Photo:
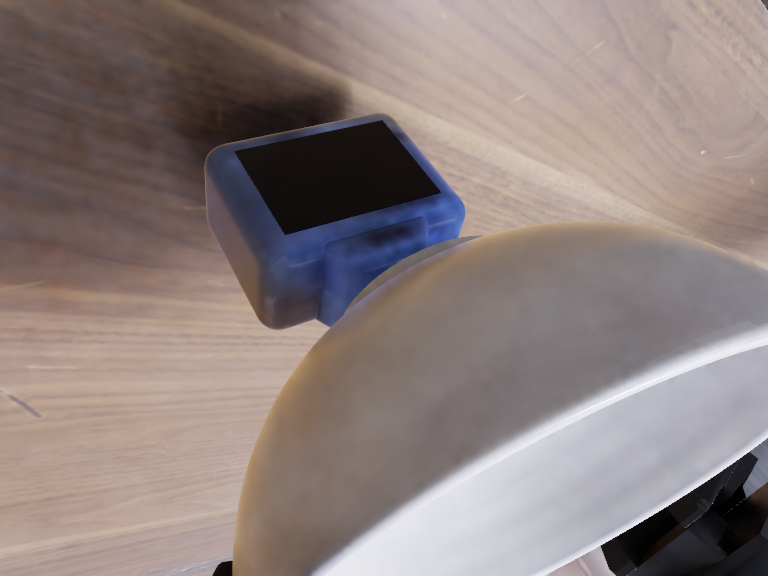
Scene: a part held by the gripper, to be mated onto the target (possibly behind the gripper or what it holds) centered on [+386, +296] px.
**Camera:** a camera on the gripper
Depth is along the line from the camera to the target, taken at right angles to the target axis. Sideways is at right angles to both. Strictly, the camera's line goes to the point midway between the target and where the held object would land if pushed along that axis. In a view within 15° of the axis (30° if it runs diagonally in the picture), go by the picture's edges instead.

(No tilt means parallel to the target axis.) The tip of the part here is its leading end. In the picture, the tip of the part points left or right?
right
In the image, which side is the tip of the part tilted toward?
Right
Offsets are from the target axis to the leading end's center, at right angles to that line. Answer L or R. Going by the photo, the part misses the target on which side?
R
